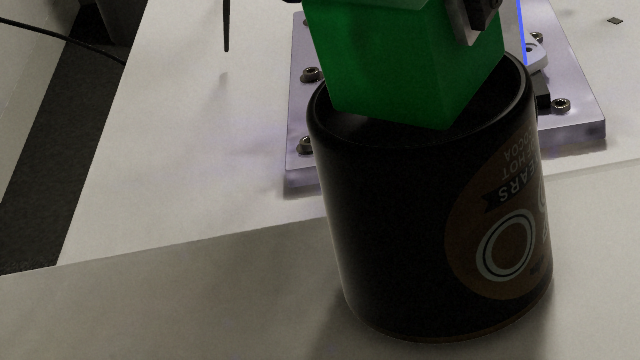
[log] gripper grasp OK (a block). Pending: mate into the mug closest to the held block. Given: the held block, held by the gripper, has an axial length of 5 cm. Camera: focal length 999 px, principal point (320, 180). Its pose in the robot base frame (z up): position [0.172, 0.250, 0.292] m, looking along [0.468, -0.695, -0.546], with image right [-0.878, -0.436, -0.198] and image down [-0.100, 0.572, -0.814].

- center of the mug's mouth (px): (415, 90)
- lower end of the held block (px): (419, 82)
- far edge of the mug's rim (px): (408, 44)
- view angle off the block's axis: 55°
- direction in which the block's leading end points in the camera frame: [0.25, 0.74, 0.62]
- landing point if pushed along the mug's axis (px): (421, 90)
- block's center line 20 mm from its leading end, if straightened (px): (412, 35)

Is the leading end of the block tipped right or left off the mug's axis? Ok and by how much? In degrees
3° right

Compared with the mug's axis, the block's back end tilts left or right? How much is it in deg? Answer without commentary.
3° left

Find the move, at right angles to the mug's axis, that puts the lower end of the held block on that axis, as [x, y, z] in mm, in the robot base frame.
[2.3, 0.0, 0.0]

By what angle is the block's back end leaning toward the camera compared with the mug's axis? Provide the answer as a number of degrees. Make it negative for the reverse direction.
6

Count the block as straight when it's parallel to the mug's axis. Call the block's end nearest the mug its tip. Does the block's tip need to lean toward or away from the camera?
It needs to lean toward the camera.

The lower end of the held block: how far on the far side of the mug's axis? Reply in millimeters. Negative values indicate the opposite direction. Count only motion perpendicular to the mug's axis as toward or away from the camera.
-1.1

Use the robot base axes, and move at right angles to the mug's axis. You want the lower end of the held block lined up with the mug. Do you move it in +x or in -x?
+x

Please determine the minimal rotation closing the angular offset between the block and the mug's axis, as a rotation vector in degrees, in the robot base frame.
[7, 0, 0]
